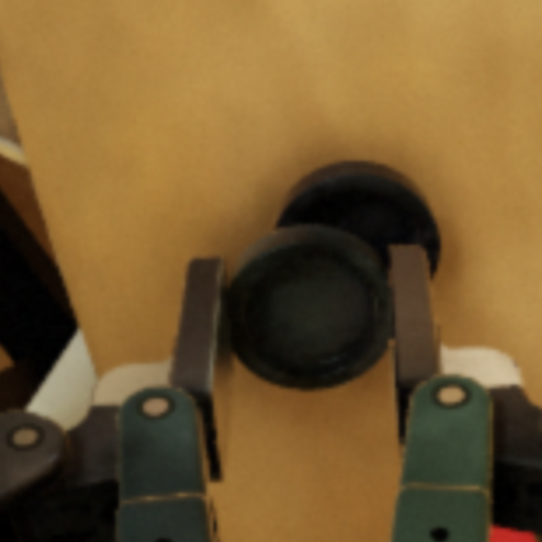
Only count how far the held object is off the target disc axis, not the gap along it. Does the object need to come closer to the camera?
Yes.
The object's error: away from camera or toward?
Away from the camera.
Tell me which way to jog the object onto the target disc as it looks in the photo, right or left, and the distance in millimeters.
Right, 9.3 millimeters
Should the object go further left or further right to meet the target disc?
right
